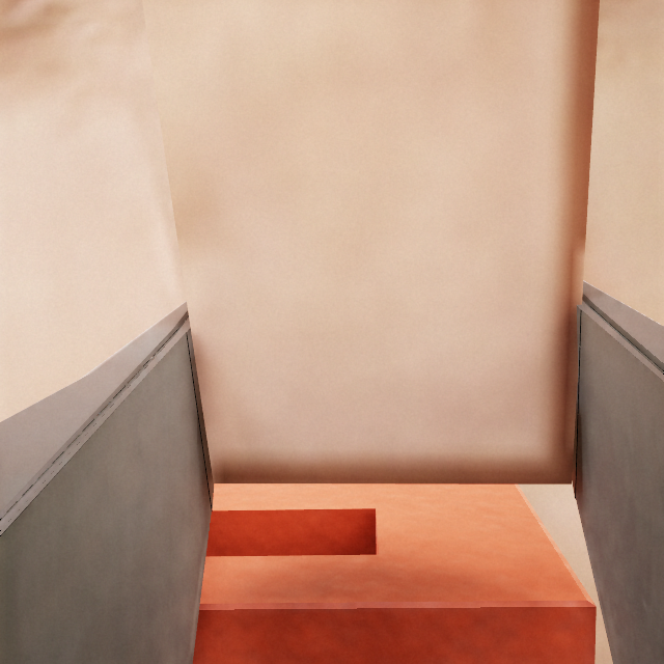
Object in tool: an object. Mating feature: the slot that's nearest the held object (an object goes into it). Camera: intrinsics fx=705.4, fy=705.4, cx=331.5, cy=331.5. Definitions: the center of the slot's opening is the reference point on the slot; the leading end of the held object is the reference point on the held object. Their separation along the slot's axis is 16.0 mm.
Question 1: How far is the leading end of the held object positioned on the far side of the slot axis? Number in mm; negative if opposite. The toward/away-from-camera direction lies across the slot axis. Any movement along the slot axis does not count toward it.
-20.6
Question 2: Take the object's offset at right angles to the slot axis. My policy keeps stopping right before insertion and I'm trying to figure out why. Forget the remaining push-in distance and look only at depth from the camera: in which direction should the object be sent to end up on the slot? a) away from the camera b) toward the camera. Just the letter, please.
a
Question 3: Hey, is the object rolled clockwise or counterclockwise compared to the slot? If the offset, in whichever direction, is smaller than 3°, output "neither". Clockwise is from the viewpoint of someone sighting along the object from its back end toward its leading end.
neither
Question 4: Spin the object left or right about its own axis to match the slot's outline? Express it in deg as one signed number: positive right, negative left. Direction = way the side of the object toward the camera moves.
2
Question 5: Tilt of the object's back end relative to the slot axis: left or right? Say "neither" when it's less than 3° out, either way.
neither
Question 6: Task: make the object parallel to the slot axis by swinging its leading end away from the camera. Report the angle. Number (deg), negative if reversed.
1
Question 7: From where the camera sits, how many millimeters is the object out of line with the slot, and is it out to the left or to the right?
24.1 mm, to the right
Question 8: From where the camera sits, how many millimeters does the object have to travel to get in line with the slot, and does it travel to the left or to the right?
24.1 mm, to the left
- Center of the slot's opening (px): (222, 531)
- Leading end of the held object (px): (389, 471)
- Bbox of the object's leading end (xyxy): [213, 452, 572, 491]
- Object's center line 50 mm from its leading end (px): (373, 71)
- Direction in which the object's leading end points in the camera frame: [0.05, 0.99, 0.12]
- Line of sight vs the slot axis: 67°
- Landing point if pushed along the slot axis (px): (391, 586)
